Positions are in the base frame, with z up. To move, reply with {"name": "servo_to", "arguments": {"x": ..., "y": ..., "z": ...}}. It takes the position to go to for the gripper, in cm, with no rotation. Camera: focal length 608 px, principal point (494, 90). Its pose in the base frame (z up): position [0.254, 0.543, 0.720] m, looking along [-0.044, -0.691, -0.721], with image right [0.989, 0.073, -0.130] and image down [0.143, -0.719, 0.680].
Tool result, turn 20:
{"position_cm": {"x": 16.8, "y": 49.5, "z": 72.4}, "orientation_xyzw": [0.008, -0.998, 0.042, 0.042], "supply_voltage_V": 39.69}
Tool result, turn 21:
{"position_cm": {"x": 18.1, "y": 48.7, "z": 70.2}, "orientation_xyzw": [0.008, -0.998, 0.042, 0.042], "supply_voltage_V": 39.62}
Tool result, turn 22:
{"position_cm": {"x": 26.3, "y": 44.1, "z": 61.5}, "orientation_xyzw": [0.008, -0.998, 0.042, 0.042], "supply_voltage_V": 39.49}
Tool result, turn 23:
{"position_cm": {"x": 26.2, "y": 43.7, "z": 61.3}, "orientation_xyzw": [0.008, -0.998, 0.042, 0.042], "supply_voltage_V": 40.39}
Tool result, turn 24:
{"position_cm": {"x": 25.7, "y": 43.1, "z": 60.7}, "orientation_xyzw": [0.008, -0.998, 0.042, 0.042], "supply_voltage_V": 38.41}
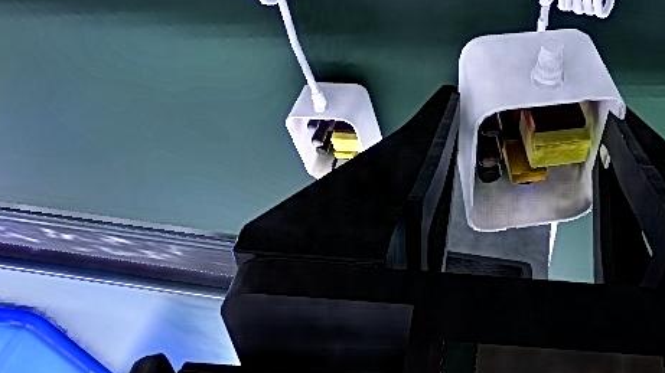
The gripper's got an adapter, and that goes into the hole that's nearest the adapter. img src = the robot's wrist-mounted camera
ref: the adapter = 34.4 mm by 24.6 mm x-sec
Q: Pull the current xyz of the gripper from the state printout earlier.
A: {"x": 25.7, "y": 43.1, "z": 60.7}
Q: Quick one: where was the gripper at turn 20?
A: {"x": 16.8, "y": 49.5, "z": 72.4}
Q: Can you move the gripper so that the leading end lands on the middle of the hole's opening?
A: {"name": "servo_to", "arguments": {"x": 24.6, "y": 36.8, "z": 60.7}}
